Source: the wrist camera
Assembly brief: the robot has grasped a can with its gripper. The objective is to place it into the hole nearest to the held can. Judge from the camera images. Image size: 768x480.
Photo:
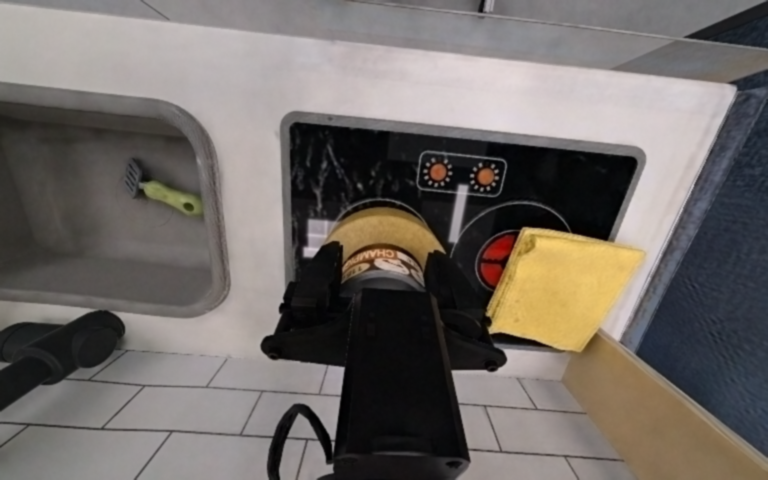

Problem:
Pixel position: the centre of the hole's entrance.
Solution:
[381, 284]
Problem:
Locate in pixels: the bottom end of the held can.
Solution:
[380, 286]
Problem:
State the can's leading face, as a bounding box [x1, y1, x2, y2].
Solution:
[337, 248, 424, 319]
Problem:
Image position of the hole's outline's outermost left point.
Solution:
[338, 283]
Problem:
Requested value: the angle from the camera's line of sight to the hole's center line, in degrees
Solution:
27.8 degrees
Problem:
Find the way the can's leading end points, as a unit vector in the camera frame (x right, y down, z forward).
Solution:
[-0.02, -0.44, 0.90]
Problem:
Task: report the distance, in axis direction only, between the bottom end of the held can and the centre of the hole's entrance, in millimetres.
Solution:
6 mm
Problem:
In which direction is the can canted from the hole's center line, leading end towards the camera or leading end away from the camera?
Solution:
Towards
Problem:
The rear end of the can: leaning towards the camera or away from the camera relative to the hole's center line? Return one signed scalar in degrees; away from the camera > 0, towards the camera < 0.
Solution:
+8.0
